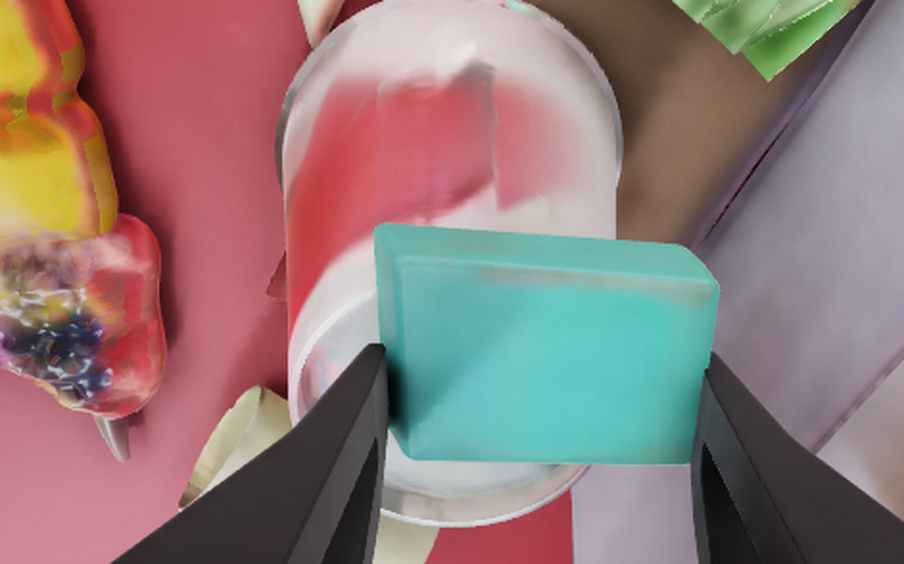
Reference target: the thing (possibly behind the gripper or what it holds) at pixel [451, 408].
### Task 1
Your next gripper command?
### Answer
Tilt the gripped workpiece's back end 2.6° towards the camera, pivoting on its leading end. Move the gripped workpiece 12 mm left and 19 mm away from the camera. Then guide it straight in.

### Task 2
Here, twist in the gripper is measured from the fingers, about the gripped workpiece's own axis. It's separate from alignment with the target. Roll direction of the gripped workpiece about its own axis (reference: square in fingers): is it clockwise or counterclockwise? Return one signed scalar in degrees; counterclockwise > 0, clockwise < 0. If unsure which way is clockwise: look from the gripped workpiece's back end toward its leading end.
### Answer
+0.3
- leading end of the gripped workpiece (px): (532, 332)
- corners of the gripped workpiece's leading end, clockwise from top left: (373, 221), (697, 227), (672, 429), (384, 427)
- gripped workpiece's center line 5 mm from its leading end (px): (532, 353)
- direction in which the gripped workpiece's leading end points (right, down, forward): [-0.05, -0.55, 0.83]
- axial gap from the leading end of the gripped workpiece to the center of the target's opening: 4 mm
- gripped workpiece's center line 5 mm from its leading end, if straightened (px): (532, 352)
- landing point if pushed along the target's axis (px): (533, 317)
